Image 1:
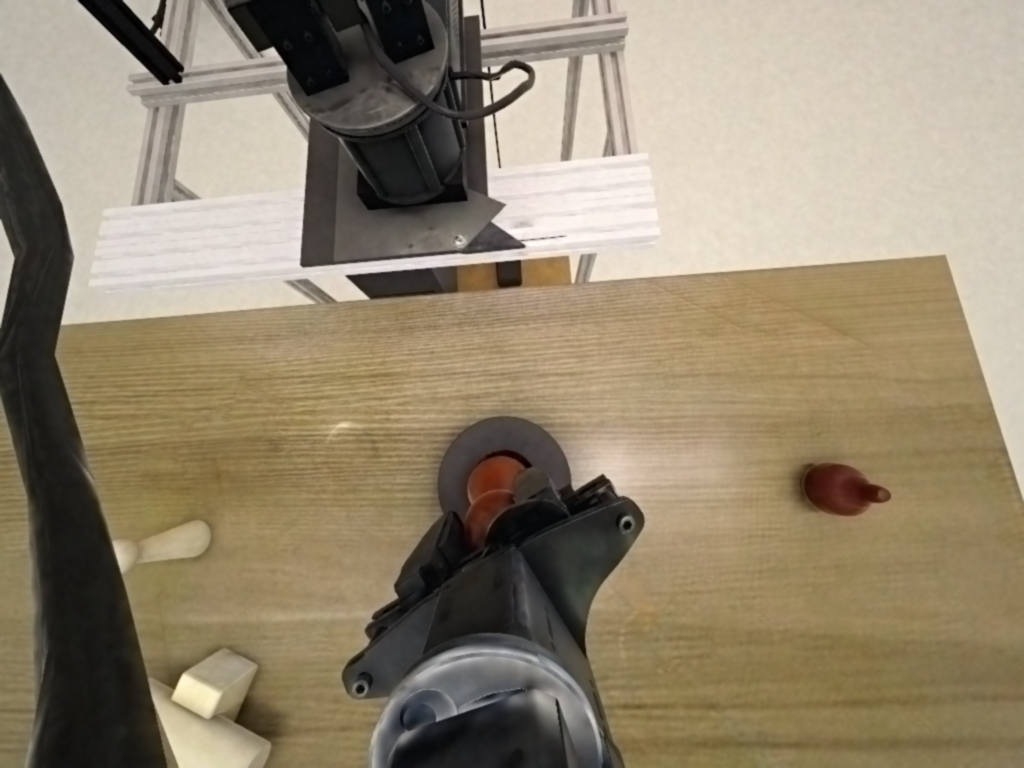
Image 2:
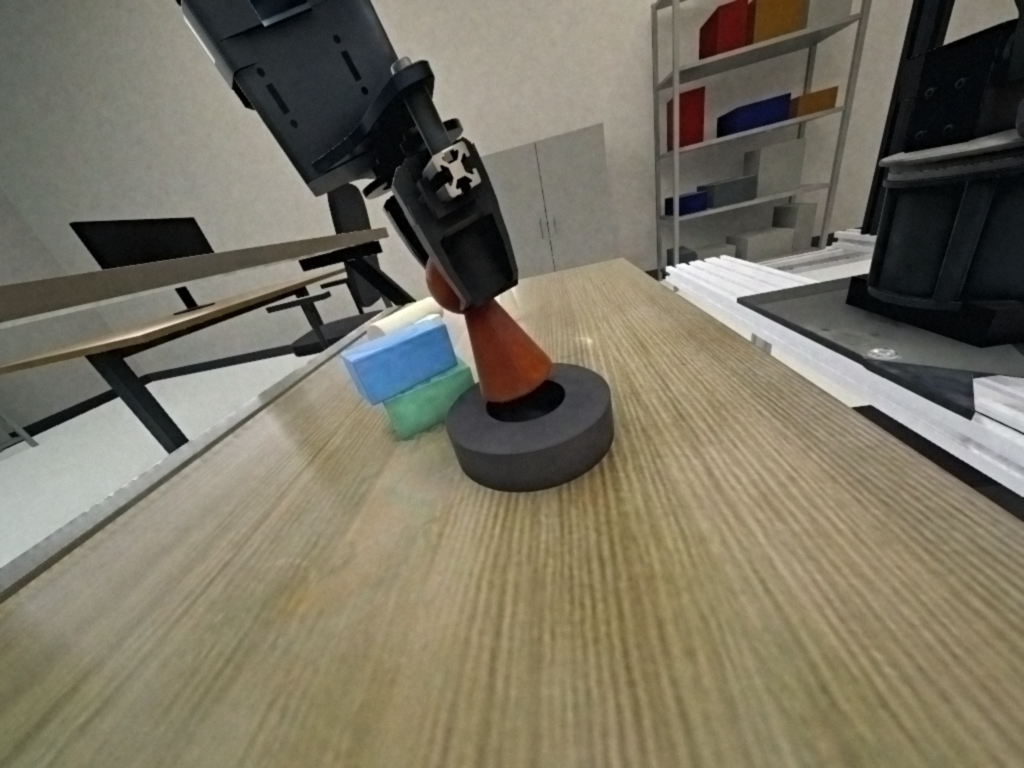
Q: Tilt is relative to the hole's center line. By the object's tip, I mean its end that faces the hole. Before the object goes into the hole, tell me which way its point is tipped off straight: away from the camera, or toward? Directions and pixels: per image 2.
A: Away
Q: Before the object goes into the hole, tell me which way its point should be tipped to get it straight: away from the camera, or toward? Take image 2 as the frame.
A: Toward
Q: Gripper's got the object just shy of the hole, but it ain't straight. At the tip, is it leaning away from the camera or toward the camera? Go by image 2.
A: Away
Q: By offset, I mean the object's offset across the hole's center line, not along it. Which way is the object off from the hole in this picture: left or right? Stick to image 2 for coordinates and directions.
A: left
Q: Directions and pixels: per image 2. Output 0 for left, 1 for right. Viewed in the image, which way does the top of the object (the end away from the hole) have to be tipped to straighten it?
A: 1
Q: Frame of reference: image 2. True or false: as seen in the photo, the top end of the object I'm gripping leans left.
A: True
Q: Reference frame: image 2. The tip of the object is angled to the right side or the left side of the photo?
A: It is angled to the right side.
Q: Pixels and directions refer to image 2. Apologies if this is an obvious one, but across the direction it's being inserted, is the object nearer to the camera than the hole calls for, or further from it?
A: further
